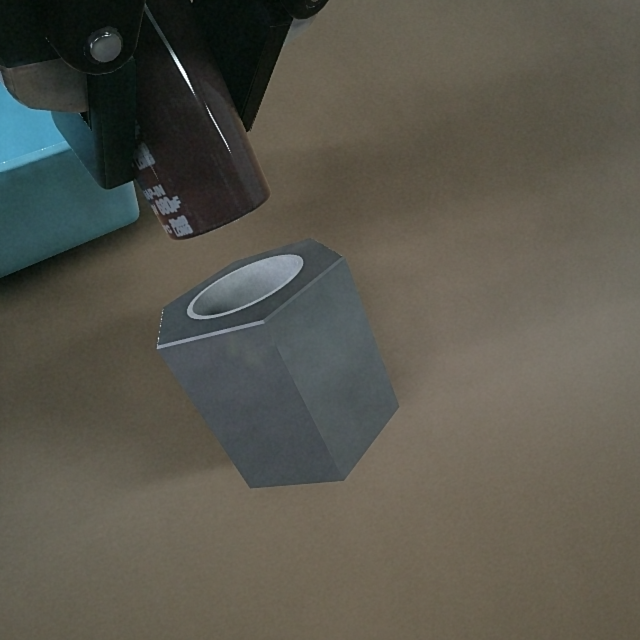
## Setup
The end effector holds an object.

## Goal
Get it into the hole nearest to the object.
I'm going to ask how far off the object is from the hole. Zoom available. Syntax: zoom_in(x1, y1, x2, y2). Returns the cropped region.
zoom_in(10, 0, 400, 390)
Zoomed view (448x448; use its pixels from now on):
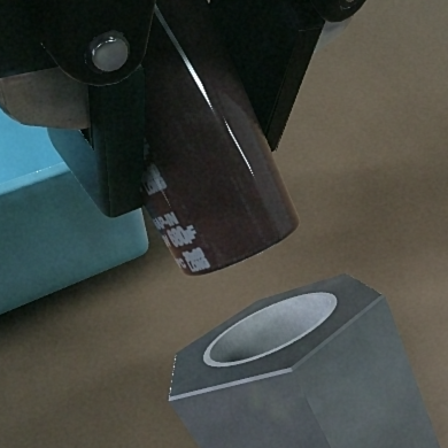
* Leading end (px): [243, 249]
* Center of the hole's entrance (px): [270, 326]
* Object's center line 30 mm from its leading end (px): [174, 110]
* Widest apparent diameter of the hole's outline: 132 px
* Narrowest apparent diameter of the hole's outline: 40 px
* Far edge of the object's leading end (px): [239, 241]
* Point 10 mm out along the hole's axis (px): [251, 289]
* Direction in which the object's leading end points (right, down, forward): [0.35, 0.82, 0.46]
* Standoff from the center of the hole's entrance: 18.4 mm
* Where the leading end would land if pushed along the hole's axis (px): [277, 318]

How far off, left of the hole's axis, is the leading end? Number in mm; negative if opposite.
-2.5
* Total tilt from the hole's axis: 1°
